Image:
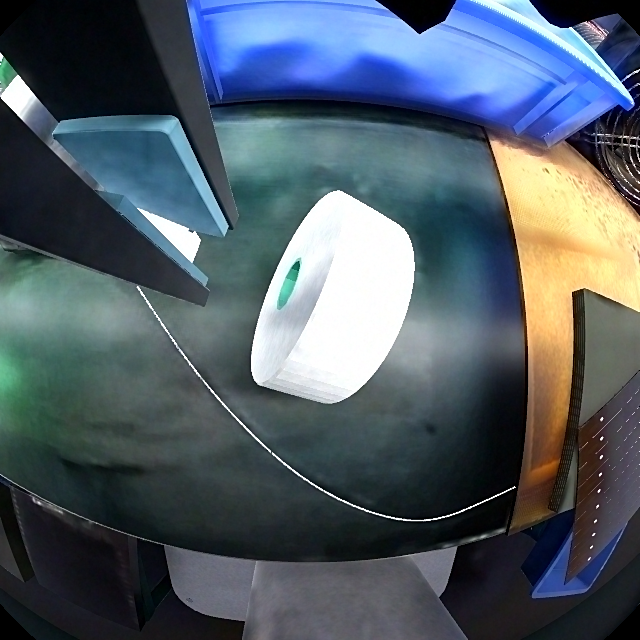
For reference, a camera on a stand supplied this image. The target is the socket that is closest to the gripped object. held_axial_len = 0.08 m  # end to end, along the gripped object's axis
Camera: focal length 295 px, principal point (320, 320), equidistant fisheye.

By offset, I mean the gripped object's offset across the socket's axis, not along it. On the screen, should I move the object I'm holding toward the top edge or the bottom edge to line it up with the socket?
top
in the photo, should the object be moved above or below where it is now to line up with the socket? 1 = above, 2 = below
1
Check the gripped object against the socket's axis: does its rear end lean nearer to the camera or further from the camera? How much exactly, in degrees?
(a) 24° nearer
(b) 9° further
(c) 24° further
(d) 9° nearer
d
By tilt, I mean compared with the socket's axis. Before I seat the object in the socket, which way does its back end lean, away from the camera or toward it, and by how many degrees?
Toward the camera, by 9 degrees.
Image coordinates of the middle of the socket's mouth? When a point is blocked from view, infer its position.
(288, 283)
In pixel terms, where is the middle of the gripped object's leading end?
(194, 255)
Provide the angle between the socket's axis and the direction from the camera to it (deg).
77
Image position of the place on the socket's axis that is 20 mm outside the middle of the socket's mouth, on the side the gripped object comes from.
(222, 256)
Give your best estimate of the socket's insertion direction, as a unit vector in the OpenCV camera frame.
[0.87, 0.34, 0.36]
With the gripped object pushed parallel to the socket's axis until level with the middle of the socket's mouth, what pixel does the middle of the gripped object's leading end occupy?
(286, 292)
